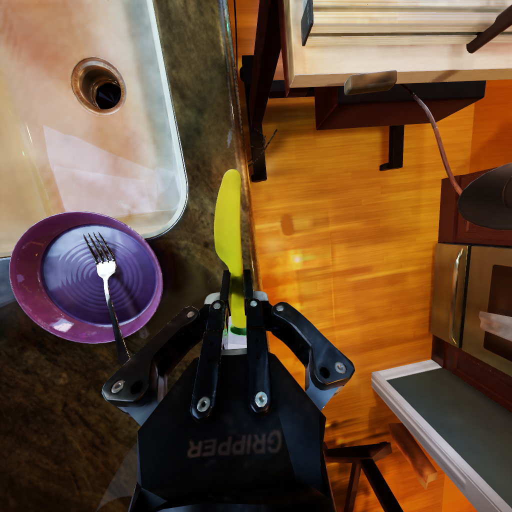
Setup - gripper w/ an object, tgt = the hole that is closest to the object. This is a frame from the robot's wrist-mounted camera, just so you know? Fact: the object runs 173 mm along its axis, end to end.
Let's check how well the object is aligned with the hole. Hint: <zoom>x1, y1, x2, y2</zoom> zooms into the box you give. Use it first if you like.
<zoom>180, 280, 280, 380</zoom>
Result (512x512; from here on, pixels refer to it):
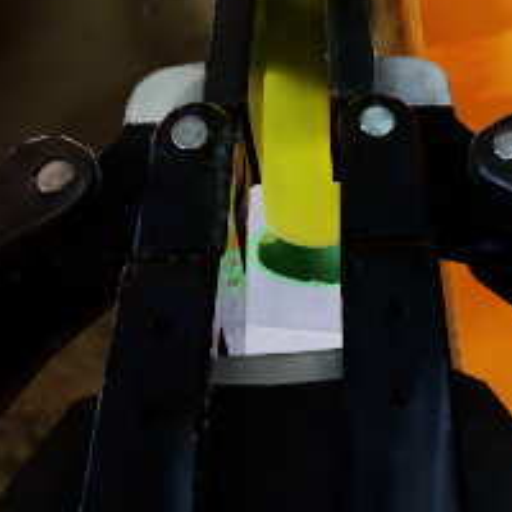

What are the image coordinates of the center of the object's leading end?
(315, 241)

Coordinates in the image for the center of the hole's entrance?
(316, 254)

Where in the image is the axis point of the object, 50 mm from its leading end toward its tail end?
(303, 94)

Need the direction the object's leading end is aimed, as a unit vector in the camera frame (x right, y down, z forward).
[0.00, 0.83, 0.56]

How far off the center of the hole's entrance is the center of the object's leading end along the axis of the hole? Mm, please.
11 mm

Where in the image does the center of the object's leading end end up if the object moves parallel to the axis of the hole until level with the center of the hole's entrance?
(311, 266)

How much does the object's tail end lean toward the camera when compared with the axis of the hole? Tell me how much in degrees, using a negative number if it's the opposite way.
-1

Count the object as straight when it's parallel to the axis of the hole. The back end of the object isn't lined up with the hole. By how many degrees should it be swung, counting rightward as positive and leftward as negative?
+8°

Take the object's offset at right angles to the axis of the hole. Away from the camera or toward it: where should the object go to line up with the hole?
Away from it
